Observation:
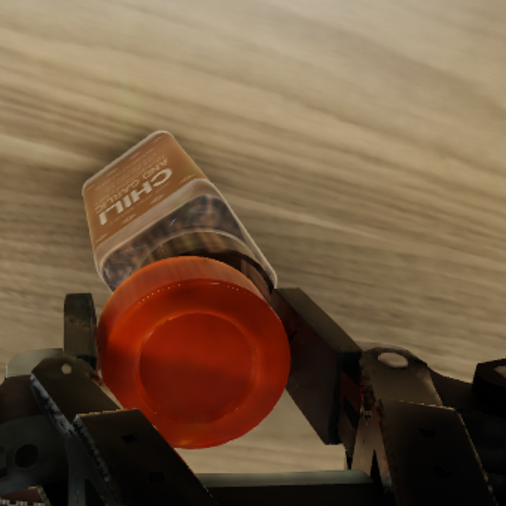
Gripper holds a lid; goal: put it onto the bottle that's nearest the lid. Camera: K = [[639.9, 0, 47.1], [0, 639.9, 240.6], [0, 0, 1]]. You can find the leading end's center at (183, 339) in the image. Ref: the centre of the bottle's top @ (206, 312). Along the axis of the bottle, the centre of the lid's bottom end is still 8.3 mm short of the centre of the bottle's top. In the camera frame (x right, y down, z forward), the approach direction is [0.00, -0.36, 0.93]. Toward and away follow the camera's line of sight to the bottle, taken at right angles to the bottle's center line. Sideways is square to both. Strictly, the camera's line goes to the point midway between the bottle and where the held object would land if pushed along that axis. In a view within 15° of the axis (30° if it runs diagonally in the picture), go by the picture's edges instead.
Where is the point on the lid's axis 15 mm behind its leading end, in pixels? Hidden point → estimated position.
(195, 366)
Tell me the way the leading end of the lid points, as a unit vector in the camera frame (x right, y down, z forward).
[0.02, -0.27, 0.96]
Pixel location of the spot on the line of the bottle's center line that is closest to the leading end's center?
(213, 327)
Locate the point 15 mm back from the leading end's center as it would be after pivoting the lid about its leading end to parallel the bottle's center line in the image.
(196, 372)
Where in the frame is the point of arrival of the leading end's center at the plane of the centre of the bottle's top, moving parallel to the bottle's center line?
(177, 323)
